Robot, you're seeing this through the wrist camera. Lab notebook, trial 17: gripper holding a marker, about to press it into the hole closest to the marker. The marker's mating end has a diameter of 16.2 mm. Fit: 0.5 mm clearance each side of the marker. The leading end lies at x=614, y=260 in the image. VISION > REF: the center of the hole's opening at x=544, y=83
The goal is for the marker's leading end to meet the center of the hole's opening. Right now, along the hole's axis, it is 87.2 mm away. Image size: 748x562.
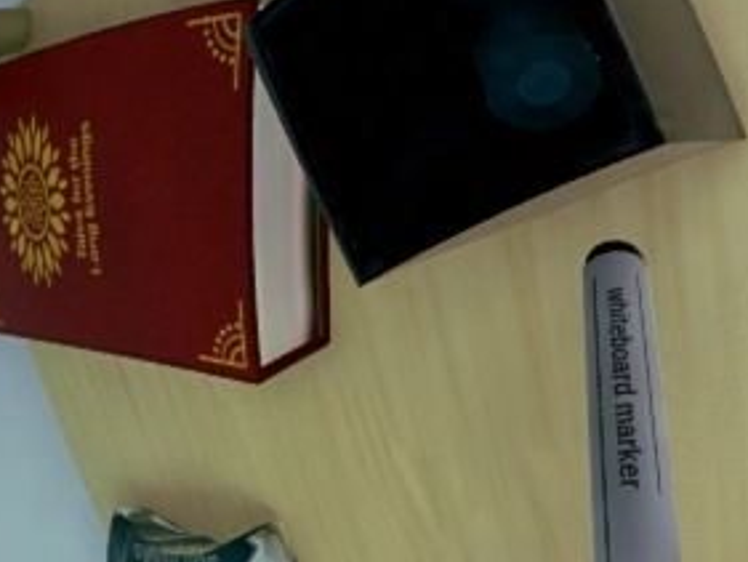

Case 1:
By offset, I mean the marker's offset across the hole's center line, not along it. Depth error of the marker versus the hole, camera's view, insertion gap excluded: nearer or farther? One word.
farther

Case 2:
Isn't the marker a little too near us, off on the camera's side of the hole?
No

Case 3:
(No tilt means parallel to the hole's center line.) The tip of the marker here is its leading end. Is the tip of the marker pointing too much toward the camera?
No

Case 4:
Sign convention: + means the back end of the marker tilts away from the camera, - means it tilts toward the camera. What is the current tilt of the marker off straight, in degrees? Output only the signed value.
-7

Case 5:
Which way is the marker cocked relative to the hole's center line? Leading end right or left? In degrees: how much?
right, 10°
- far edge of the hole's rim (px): x=552, y=103
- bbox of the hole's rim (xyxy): [517, 61, 570, 105]
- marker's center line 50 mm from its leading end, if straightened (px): x=674, y=414
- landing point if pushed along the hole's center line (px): x=547, y=99
